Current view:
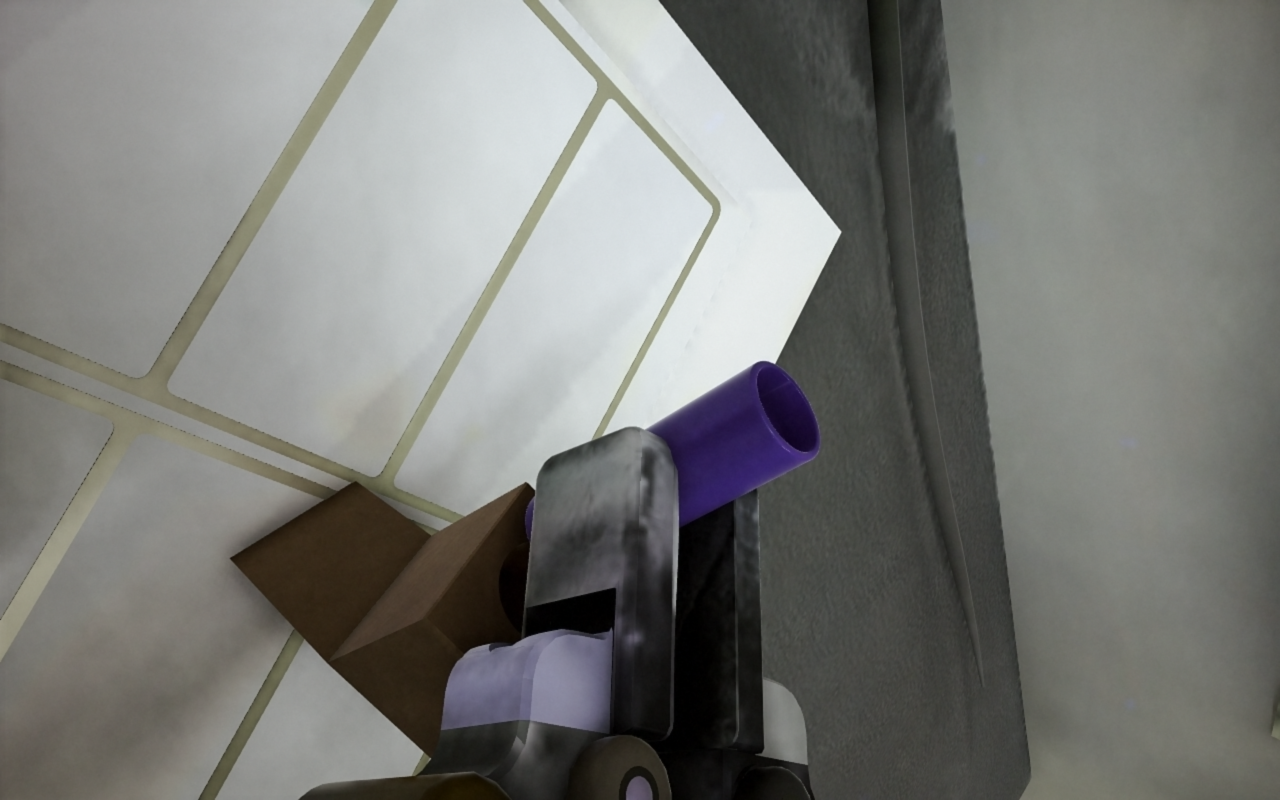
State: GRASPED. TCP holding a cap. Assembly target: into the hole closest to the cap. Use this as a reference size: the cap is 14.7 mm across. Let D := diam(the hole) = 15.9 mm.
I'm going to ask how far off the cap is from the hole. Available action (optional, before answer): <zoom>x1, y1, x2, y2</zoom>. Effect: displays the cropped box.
<zoom>430, 260, 850, 680</zoom>
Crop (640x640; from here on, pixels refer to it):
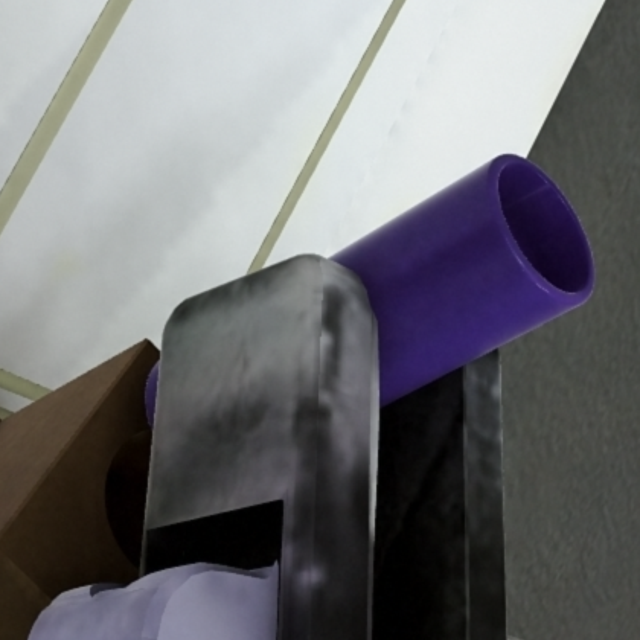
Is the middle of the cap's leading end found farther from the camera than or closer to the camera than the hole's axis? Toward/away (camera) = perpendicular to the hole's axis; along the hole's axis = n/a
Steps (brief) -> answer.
Leading end at (199, 418), hole at (171, 505)
Gap along the axis ≈ 3.8 mm
Pushed straight in, it lands at (177, 429)
Its miss has a component of 35.3 px farther from the camera
Scale that way ≈ 7.6 px/mm
Offset = 35.3 / 7.6 = 4.6 mm
So: Farther
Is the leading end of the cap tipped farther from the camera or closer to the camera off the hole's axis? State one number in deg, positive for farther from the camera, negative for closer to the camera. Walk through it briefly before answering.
Leading end at (199, 418)
30 mm back along its center line: (419, 295)
If it were straight, that would be at (407, 319)
The difference has a component of 23.2 px farther from the camera
At about 6.94 px/mm, that's 23.2 / 6.94 = 3.3 mm
Its rear end leans asin(3.3 / 30) = 6° that way, so its leading end points closer to the camera
So: -6
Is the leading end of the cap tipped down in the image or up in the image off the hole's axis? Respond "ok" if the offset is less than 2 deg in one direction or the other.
Down
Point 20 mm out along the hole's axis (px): (301, 450)
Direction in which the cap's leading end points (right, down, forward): [-0.71, 0.45, 0.54]
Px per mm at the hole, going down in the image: 10.1
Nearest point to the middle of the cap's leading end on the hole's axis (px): (194, 495)
